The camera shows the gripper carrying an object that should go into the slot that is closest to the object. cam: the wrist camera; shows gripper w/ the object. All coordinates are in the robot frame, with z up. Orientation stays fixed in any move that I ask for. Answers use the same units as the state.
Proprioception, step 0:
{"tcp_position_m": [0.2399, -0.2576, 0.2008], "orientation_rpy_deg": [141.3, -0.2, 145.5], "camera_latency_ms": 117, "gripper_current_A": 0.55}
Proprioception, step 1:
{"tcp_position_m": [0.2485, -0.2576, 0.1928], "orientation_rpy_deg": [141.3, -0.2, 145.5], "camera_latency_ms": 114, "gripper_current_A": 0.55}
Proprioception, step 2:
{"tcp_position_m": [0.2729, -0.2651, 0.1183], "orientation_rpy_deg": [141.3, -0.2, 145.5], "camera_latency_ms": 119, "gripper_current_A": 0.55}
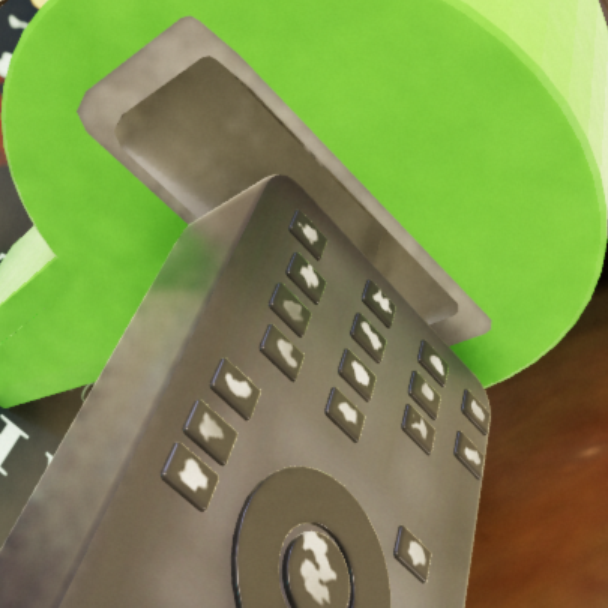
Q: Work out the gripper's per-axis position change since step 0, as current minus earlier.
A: [0.0330, -0.0075, -0.0825]
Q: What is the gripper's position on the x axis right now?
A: 0.2729
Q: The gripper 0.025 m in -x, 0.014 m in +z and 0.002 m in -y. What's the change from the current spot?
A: [-0.0250, -0.0020, 0.0140]
